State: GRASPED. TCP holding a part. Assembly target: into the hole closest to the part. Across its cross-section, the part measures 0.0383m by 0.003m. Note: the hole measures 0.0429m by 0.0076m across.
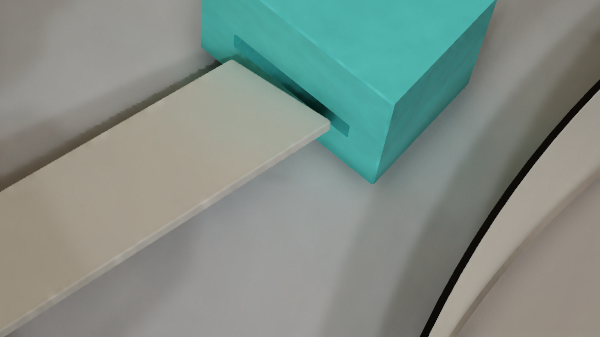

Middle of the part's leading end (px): (281, 92)
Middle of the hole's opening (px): (290, 85)
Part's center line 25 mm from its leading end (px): (216, 131)
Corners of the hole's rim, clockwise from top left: (234, 33), (350, 125), (347, 137), (233, 46)
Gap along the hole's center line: 5.8 mm
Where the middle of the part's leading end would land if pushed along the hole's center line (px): (295, 78)
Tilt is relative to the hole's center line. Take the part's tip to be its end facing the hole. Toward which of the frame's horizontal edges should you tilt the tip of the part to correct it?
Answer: Toward the top edge
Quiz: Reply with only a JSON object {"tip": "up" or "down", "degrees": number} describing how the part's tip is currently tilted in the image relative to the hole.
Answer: {"tip": "down", "degrees": 11.3}
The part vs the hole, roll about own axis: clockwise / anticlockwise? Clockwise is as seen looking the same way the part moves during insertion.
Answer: Anticlockwise
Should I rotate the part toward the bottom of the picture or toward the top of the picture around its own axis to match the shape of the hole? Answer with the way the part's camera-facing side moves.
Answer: Down
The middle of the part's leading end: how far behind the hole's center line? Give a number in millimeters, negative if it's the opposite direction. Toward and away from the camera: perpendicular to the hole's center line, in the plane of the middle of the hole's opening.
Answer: -5.8
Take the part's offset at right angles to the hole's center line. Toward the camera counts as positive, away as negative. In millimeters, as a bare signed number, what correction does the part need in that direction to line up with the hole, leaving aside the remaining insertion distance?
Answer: -5.8
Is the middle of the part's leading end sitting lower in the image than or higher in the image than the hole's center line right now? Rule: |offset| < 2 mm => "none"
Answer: none
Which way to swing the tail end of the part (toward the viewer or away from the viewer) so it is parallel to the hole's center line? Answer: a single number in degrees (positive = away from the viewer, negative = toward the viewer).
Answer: 13.8
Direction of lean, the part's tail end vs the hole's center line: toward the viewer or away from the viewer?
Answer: Toward
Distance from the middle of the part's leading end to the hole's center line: 5.8 mm
